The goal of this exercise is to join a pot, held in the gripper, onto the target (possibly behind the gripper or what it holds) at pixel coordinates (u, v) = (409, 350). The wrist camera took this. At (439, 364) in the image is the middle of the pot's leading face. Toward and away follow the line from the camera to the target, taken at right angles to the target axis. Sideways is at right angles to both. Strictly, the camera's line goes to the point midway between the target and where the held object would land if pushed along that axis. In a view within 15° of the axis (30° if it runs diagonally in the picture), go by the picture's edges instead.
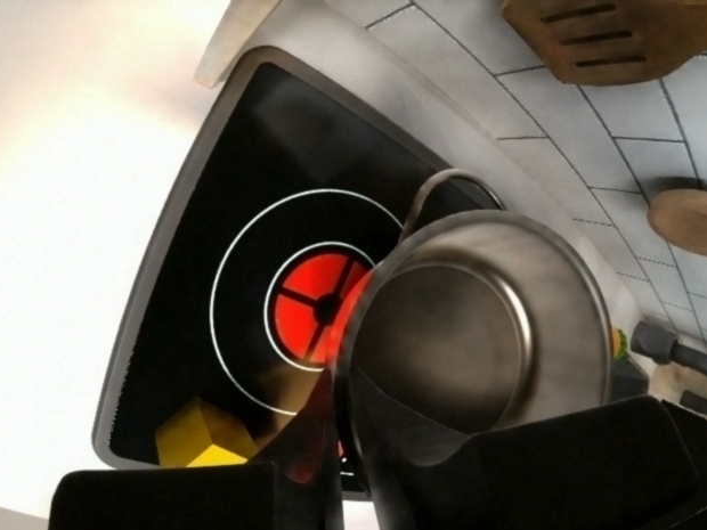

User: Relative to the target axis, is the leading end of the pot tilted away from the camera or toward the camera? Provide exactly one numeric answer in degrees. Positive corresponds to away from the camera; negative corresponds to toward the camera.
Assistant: 20

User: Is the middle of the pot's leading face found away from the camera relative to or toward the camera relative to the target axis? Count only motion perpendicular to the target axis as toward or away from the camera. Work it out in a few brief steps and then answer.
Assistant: Leading end at (439, 364), target at (409, 350)
Gap along the axis ≈ 31.8 mm
Pushed straight on, it lands at (401, 343)
Its miss has a component of 11.0 px toward the camera
Scale that way ≈ 1.41 px/mm
Offset = 11.0 / 1.41 = 7.8 mm
=> Toward

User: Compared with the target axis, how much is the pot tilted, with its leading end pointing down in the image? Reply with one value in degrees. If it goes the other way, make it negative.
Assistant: 6

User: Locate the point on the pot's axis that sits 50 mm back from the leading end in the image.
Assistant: (500, 382)

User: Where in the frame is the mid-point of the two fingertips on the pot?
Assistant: (338, 375)

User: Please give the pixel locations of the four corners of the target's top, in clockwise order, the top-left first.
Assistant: (263, 56), (574, 287), (475, 496), (105, 454)

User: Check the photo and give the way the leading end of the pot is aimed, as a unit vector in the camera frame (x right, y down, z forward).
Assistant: [-0.26, -0.05, 0.96]

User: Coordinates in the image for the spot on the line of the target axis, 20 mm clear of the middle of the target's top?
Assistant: (432, 363)

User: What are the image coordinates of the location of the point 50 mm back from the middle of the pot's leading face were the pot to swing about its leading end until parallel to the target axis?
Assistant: (520, 409)
